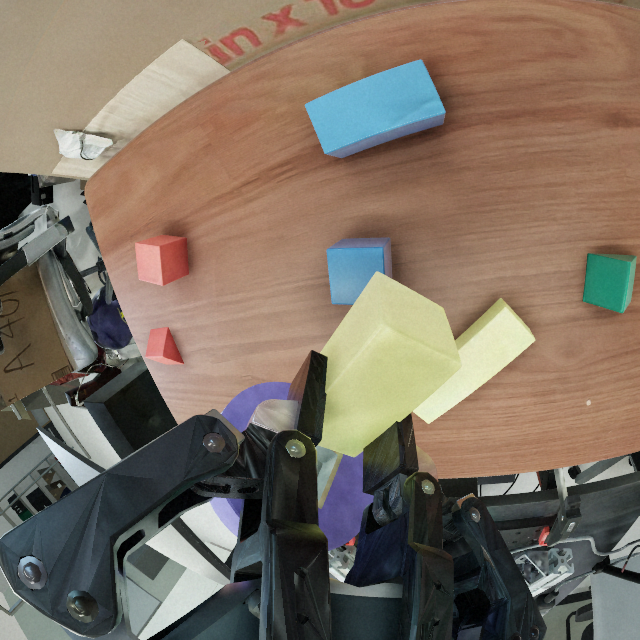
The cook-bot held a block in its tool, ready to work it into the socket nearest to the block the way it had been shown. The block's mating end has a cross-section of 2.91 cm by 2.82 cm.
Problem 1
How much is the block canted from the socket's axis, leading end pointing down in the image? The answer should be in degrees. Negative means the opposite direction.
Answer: 5

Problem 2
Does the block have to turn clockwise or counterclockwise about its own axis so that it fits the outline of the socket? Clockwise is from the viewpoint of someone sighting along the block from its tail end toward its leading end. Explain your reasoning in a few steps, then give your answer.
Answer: Across its leading end, its midline runs from [295, 405] to [356, 428]
Matched to the socket, that would run from [297, 398] to [354, 435]
So it's rolled about 16° counterclockwise
Answer: clockwise

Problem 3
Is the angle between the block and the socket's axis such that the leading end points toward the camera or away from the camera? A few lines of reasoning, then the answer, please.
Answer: Leading end at [326, 417]
50 mm back along its center line: [399, 337]
If it were straight, that would be at [415, 344]
The difference has a component of 6.7 px toward the camera
At about 1.26 px/mm, that's 6.7 / 1.26 = 5.3 mm
Its tail end leans asin(5.3 / 50) = 6° that way, so its leading end points away from the camera
Answer: away
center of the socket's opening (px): [305, 460]
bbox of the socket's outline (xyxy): [266, 420, 338, 501]
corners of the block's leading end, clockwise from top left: [300, 379], [357, 402], [354, 458], [288, 436]
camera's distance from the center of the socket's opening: 14.9 cm
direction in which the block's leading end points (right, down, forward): [-0.44, 0.69, 0.58]
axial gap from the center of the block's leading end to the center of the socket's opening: 27.6 mm
